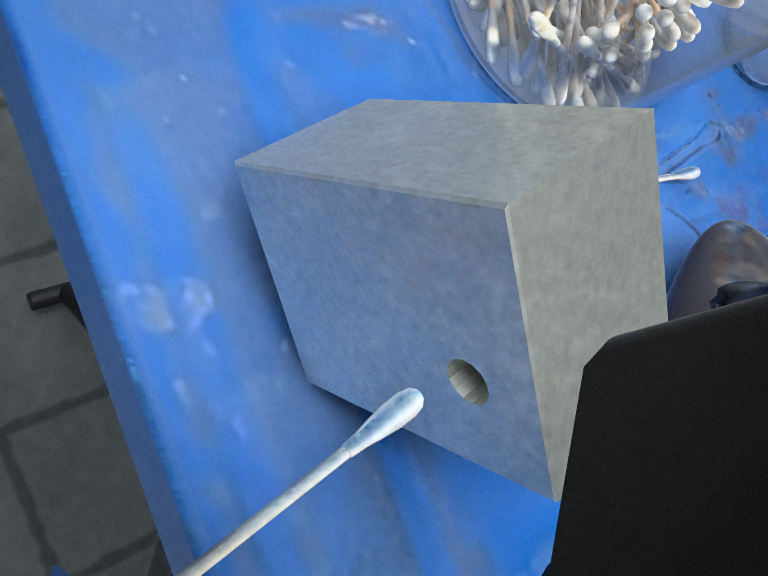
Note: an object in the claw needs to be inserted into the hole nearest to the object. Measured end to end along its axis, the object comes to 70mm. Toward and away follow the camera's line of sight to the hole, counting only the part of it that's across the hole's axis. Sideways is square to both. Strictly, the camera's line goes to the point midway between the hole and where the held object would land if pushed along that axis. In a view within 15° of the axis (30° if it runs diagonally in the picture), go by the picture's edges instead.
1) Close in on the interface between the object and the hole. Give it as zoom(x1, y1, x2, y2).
zoom(250, 240, 540, 530)
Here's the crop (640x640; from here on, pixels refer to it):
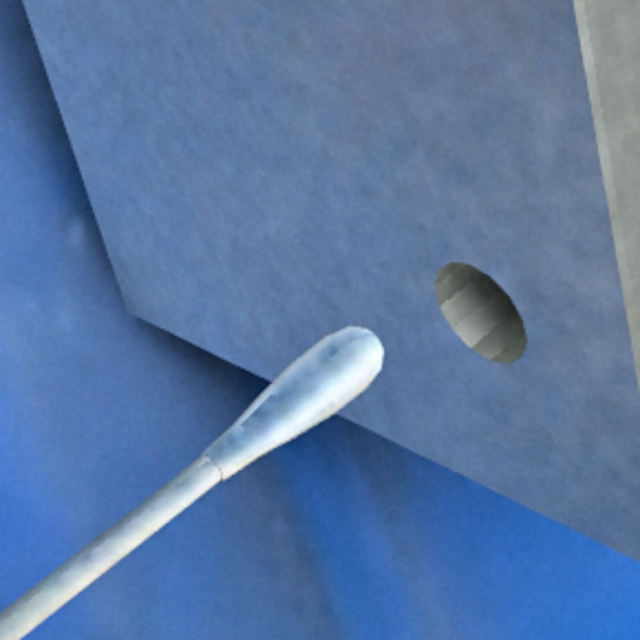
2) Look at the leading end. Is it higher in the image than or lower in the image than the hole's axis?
higher
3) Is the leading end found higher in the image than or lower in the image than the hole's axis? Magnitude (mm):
higher, 3.2 mm
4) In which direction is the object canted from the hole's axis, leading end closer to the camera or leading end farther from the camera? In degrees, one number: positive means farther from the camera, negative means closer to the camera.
-4
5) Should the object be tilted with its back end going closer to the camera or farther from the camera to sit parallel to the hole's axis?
closer
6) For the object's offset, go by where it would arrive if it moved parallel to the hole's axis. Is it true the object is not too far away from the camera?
Yes
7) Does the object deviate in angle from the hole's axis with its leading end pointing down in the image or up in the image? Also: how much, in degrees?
0°
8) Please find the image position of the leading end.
(374, 339)
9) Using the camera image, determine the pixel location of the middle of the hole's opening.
(479, 313)
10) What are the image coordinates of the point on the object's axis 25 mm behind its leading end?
(91, 563)
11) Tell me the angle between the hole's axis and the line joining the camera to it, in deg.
57°
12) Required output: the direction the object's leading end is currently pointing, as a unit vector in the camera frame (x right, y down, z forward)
[0.73, -0.49, 0.47]
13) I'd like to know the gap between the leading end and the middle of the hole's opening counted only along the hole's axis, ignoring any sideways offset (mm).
11.4 mm
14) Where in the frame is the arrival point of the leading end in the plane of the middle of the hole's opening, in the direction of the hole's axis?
(480, 256)
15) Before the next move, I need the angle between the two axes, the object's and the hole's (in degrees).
4°
